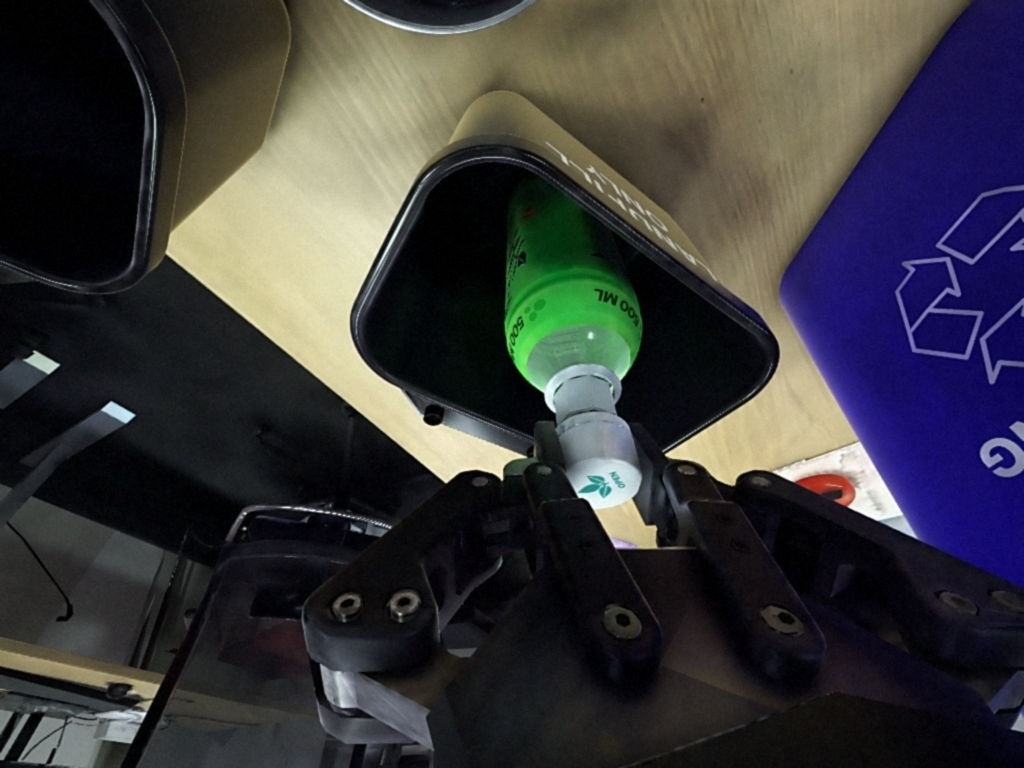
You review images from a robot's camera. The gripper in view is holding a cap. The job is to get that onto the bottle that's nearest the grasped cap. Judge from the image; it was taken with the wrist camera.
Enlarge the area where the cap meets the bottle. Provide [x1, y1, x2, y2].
[520, 360, 680, 520]
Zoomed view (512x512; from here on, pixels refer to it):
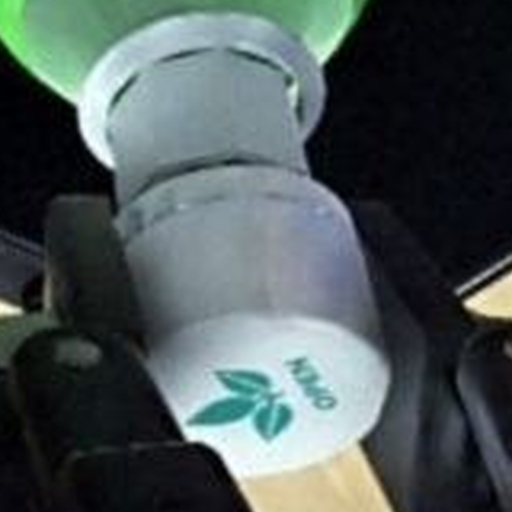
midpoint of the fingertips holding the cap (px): x=211, y=269
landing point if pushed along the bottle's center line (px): x=216, y=202

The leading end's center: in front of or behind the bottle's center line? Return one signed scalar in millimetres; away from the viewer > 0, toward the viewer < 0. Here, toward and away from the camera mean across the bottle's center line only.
-2.9

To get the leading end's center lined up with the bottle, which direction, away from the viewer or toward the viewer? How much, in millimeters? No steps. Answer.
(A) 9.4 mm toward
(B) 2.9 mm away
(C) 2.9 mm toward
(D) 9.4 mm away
B
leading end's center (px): x=224, y=252
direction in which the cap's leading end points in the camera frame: [-0.01, -0.67, 0.75]
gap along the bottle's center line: 7.7 mm

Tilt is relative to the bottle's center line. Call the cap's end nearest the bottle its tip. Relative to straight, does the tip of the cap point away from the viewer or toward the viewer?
away
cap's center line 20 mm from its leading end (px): x=251, y=397
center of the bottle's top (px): x=219, y=217
